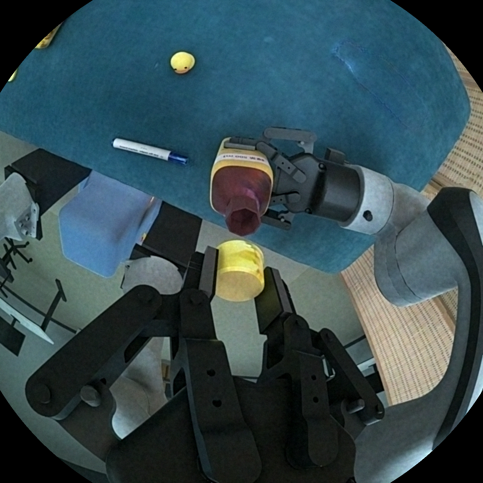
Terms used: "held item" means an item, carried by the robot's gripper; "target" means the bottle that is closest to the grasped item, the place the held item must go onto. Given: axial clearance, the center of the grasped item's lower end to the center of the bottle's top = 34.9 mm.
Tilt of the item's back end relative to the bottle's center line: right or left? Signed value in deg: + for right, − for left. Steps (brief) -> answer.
Leading end at [237, 260]
20 mm back along its center line: [237, 284]
If it were straight, that would be at [238, 285]
The difference has a component of 1.0 px left
At about 1.78 px/mm, that's 1.0 / 1.78 = 0.6 mm
Its back end leans asin(0.6 / 20) = 2° that way, so its leading end points right
Answer: -2
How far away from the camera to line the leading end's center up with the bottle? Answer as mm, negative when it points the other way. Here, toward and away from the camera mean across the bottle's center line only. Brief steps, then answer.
Leading end at [237, 260], bottle at [243, 222]
Gap along the axis ≈ 34.9 mm
Pushed straight on, it lands at [237, 227]
Its miss has a component of 5.2 px away from the camera
Scale that way ≈ 1.07 px/mm
Offset = 5.2 / 1.07 = 4.9 mm
Answer: -4.9
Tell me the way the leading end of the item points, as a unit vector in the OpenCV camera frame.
[0.00, -0.61, 0.79]
